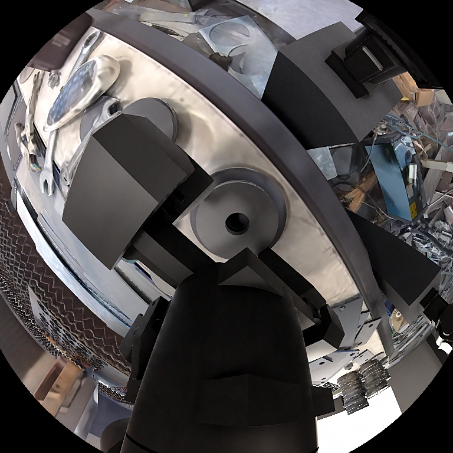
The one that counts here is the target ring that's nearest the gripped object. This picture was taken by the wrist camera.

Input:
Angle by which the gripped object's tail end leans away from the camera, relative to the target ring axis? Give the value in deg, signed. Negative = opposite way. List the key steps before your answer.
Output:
Leading end at (237, 221)
10 mm back along its center line: (237, 225)
If it were straight, that would be at (237, 224)
The difference has a component of 0.7 px further from the camera
At about 1.09 px/mm, that's 0.7 / 1.09 = 0.6 mm
Its tail end leans asin(0.6 / 10) = 3° that way, so its leading end points nearer to the camera
=> 3

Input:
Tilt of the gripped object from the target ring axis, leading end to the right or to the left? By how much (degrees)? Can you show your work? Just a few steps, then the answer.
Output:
Leading end at (237, 221)
10 mm back along its center line: (237, 225)
If it were straight, that would be at (237, 224)
The difference has a component of 0.6 px to the right
At about 1.15 px/mm, that's 0.6 / 1.15 = 0.5 mm
Its tail end leans asin(0.5 / 10) = 3° that way, so its leading end points to the left
=> Left, 3°

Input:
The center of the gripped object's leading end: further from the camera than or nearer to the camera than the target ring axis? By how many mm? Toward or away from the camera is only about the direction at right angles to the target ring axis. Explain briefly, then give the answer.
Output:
Leading end at (237, 221), target ring at (237, 219)
Gap along the axis ≈ 6.7 mm
Pushed straight on, it lands at (237, 218)
Its miss has a component of 0.4 px nearer to the camera
Scale that way ≈ 1.0 px/mm
Offset = 0.4 / 1.0 = 0.4 mm
=> Nearer, 0.4 mm

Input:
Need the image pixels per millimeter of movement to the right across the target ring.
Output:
1.0

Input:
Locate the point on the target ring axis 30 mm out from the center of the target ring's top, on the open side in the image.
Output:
(237, 230)

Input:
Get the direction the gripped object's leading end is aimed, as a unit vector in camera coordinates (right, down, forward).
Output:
[0.02, -0.40, 0.92]
